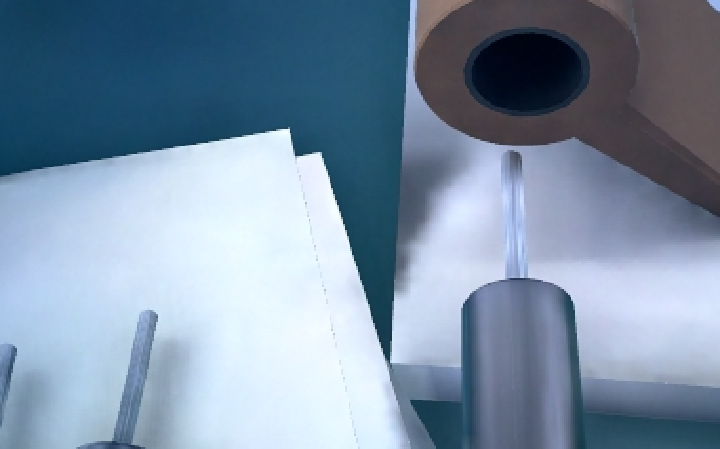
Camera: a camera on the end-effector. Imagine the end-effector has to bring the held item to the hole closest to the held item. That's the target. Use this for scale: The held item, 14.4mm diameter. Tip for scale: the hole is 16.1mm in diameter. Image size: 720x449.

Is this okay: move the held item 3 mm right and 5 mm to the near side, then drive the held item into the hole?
No. Swing the held item's back end 2.1 degrees to the far side, pivoting on its leading end. Then make that move, and push it straight in.
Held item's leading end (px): (511, 155)
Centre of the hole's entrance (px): (527, 74)
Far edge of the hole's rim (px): (528, 111)
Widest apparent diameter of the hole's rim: 111 px
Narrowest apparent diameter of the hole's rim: 78 px
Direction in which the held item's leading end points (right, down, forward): [-0.03, -0.78, 0.62]

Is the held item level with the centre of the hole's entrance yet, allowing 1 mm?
No
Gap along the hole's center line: 11 mm
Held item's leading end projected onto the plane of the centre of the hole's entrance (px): (509, 98)
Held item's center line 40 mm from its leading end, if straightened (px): (518, 407)
